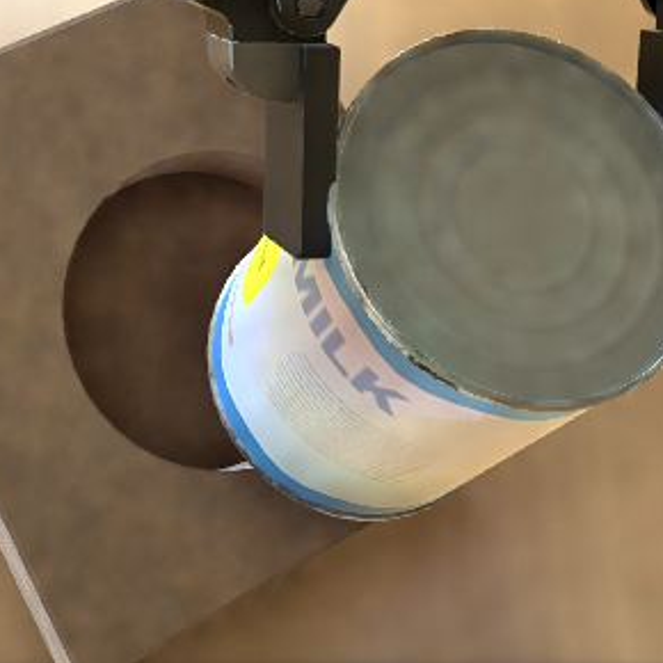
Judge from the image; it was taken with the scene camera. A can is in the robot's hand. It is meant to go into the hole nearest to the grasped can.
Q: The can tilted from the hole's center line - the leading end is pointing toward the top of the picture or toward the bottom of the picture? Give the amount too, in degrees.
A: 12° down

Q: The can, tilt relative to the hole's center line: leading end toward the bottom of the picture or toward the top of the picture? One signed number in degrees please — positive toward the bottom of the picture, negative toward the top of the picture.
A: 12

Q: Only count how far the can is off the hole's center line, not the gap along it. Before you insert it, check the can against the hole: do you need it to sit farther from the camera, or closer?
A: Closer
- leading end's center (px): (359,363)
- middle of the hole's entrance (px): (222,307)
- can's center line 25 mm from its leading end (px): (392,332)
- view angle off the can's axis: 24°
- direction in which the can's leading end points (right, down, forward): [-0.27, 0.41, 0.87]
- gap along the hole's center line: 7.9 mm
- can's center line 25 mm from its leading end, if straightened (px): (396,355)
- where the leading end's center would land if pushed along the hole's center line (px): (348,366)
